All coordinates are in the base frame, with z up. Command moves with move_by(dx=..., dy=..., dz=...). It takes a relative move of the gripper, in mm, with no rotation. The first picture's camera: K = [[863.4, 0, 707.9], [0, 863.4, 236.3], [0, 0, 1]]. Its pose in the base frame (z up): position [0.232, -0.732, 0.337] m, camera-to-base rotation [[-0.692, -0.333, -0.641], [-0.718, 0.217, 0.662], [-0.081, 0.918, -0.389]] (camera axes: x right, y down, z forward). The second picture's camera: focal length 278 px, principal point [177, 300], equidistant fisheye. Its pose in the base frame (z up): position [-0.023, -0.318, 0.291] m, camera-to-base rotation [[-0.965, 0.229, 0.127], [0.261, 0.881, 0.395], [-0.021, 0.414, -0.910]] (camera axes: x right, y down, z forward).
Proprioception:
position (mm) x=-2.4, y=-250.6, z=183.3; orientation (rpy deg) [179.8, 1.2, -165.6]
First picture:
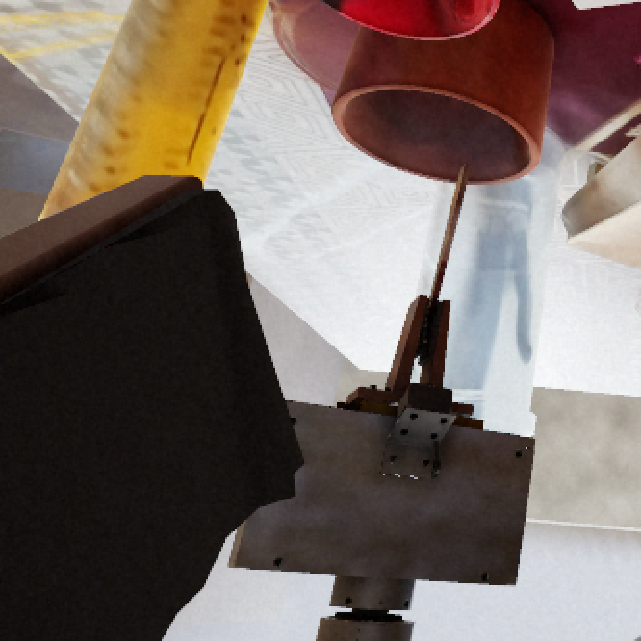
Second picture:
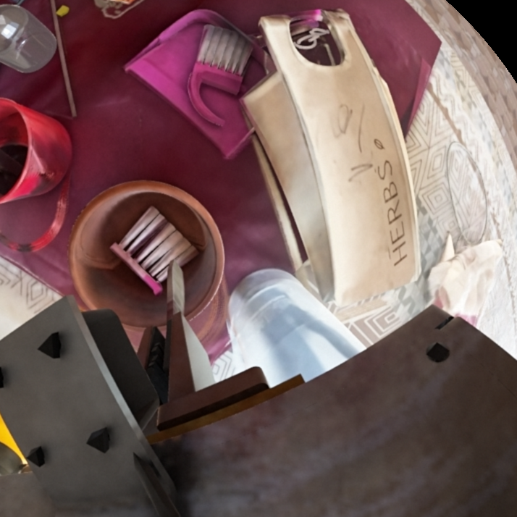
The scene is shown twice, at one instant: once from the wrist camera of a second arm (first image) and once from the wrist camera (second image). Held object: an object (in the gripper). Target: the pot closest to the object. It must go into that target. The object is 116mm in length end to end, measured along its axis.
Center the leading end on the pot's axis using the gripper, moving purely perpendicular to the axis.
move_by(dx=25.4, dy=-7.7, dz=0.0)
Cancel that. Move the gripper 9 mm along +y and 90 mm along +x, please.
move_by(dx=90.0, dy=9.0, dz=0.0)
